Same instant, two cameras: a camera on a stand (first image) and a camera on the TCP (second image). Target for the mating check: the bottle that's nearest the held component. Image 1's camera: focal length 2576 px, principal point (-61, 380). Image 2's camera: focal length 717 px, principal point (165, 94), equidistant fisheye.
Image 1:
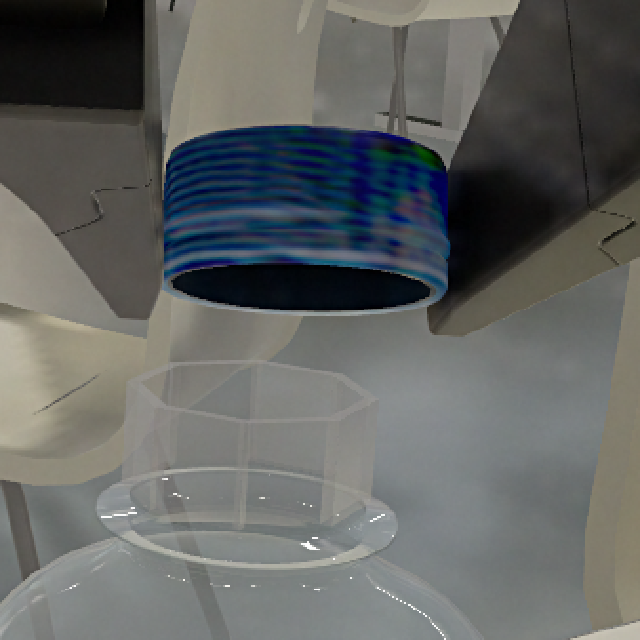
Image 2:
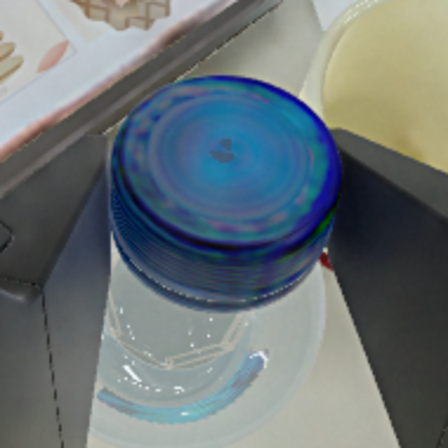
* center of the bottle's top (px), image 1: (251, 389)
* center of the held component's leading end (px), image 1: (300, 290)
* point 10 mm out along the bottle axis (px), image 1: (257, 301)
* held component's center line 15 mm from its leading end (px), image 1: (305, 161)
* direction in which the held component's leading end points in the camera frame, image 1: [-0.06, 0.99, -0.14]
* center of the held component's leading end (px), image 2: (218, 218)
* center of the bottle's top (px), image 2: (179, 283)
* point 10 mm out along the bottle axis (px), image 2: (182, 277)
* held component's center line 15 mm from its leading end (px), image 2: (228, 156)
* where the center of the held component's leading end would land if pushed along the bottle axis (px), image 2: (213, 228)
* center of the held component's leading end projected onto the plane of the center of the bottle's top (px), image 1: (295, 371)
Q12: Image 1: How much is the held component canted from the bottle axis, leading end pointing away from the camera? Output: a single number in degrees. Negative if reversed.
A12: -23
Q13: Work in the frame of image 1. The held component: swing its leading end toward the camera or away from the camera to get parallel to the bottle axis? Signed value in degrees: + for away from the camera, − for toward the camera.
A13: 23
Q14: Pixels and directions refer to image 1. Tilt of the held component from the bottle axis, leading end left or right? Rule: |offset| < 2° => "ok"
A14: ok
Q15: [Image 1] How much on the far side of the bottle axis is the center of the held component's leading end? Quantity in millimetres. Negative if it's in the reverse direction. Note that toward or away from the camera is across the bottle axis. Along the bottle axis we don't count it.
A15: 9
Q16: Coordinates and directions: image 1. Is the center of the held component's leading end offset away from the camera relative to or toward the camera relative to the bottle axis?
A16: away
